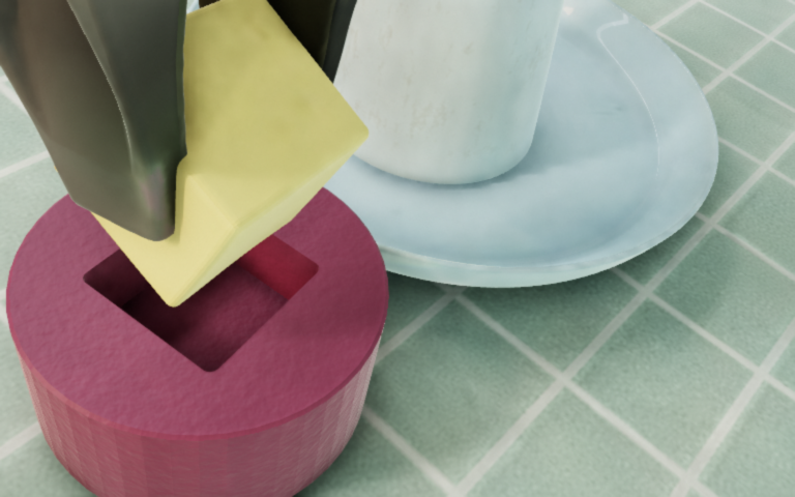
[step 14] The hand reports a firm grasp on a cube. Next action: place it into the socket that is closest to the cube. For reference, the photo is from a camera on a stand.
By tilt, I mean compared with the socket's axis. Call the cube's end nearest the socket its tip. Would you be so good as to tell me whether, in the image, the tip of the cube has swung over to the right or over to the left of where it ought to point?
It has swung 17° over to the left.
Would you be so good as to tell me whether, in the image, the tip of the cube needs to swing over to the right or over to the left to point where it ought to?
It needs to swing 17° over to the right.
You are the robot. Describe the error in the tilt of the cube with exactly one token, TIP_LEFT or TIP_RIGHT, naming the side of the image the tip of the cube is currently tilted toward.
TIP_LEFT
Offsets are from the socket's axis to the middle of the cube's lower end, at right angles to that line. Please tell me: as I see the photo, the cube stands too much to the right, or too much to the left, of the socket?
Too much to the left
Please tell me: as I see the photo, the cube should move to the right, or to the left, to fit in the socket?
To the right
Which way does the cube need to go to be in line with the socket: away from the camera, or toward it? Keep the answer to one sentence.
It needs to go toward the camera.
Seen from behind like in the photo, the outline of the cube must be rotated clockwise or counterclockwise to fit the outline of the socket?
counterclockwise
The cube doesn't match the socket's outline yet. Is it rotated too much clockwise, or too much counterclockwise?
It's rotated too much clockwise.
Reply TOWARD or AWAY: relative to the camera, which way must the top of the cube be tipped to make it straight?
AWAY
